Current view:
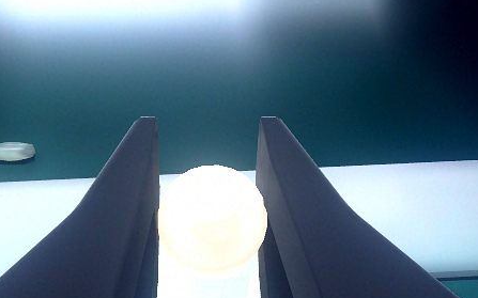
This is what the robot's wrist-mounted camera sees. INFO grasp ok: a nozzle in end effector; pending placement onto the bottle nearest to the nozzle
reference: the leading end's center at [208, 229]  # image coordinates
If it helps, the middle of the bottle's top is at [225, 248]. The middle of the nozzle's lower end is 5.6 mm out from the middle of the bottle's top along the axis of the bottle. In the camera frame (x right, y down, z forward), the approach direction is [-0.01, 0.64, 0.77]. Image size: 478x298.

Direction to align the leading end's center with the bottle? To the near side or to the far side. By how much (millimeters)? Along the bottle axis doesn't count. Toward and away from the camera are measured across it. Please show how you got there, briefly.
Leading end at [208, 229], bottle at [225, 248]
Gap along the axis ≈ 5.6 mm
Pushed straight on, it lands at [208, 248]
Its miss has a component of 1.0 px to the near side
Scale that way ≈ 4.64 px/mm
Offset = 1.0 / 4.64 = 0.2 mm
=> Far side, 0.2 mm
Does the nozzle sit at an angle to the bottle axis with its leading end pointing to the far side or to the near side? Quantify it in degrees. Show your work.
If it were straight, the nozzle would be seen about 37° from end-on
It's seen about 6° from end-on
Its top leans 37 - 6 = 31° to the near side, so its leading end points to the far side
=> Far side, 31°
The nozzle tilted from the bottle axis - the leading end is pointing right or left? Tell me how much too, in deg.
Left, 1°
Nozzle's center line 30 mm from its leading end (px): [210, 206]
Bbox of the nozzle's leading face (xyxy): [158, 180, 258, 279]
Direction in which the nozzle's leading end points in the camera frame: [0.00, 0.16, 0.99]
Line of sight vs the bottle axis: 36°
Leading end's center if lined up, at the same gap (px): [226, 229]
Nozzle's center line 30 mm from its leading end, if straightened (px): [211, 102]
